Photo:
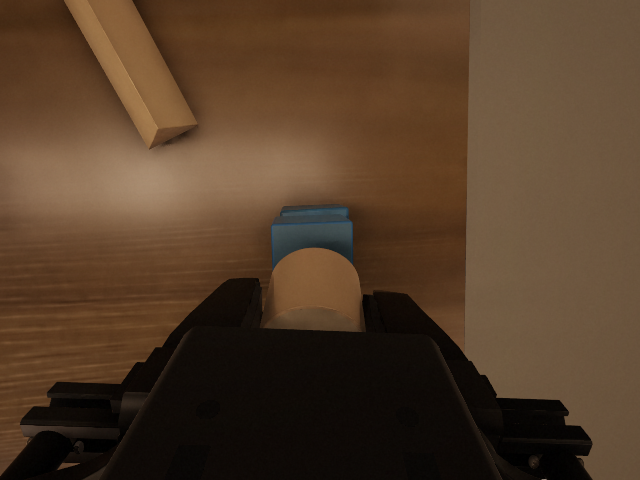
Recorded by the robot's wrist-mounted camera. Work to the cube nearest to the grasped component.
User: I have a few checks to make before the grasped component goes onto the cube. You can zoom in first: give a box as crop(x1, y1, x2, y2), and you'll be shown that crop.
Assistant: crop(230, 180, 400, 350)
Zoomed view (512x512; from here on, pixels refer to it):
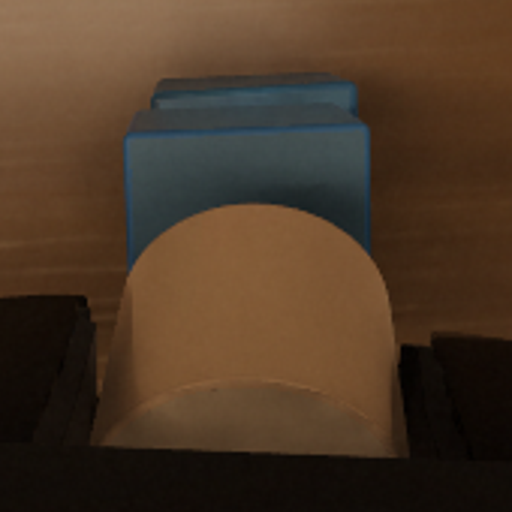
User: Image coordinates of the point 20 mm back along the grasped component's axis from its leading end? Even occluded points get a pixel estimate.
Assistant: (251, 443)
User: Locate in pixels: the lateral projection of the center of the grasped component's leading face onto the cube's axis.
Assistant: (255, 264)
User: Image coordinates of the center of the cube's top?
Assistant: (250, 247)
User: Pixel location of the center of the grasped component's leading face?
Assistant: (255, 317)
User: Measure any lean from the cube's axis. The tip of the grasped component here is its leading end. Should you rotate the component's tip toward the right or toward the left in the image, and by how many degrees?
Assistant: Toward the left, 5°
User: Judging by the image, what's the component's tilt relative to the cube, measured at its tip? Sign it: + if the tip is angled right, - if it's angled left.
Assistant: 5°
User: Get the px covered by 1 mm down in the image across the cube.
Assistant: 8.4
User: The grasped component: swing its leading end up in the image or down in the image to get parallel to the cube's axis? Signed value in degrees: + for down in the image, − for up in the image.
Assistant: +20
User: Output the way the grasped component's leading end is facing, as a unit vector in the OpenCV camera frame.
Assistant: [0.01, -0.48, 0.88]
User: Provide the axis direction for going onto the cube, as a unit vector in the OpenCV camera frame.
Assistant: [-0.08, -0.15, 0.98]
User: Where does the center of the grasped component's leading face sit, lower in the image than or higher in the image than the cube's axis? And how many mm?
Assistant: lower, 6 mm
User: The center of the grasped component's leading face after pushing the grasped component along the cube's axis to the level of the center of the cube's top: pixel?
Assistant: (250, 297)
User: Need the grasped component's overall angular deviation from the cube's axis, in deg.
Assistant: 20 deg
